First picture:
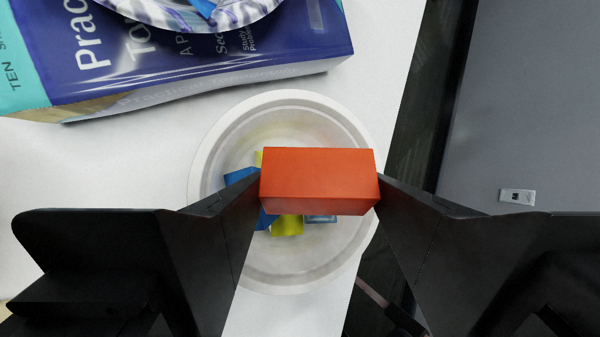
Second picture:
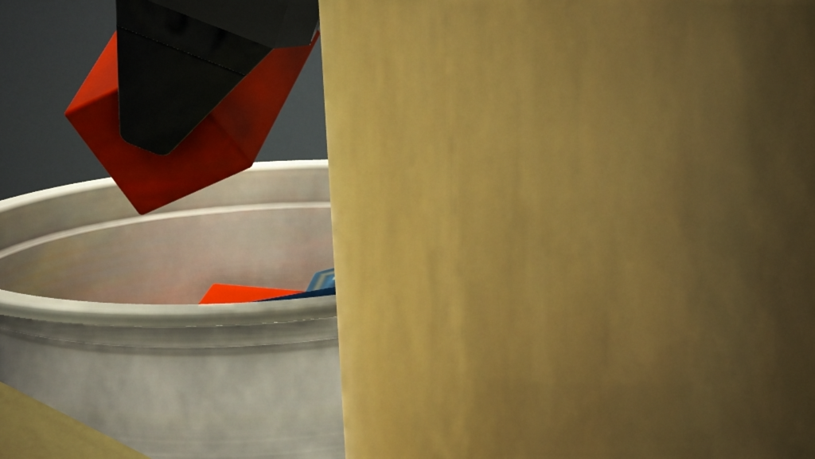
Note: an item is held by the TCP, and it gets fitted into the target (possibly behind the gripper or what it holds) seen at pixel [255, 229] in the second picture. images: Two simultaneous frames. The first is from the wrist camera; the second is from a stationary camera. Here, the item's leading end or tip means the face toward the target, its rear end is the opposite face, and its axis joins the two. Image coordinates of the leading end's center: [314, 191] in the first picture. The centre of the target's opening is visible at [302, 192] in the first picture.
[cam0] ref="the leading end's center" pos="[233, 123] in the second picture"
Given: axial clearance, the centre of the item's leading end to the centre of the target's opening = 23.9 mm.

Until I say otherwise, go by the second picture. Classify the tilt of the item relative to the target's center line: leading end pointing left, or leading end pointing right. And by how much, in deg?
Right, 29 degrees
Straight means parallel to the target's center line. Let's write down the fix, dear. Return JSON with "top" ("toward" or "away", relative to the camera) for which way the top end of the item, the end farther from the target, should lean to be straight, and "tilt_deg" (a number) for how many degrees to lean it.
{"top": "away", "tilt_deg": 10}
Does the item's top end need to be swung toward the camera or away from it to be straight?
The top end needs to be swung away from the camera.
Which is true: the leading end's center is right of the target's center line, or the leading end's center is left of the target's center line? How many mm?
Left, 3 mm
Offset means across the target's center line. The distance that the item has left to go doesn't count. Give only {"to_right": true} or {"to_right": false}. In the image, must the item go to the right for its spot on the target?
{"to_right": true}
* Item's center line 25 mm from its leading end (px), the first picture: [318, 177]
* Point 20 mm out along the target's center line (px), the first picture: [313, 195]
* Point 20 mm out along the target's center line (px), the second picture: [249, 140]
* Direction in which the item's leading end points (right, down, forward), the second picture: [0.52, 0.78, 0.36]
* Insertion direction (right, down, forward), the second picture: [0.05, 0.98, 0.21]
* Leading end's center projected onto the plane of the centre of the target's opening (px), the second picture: [240, 229]
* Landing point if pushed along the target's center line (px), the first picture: [301, 187]
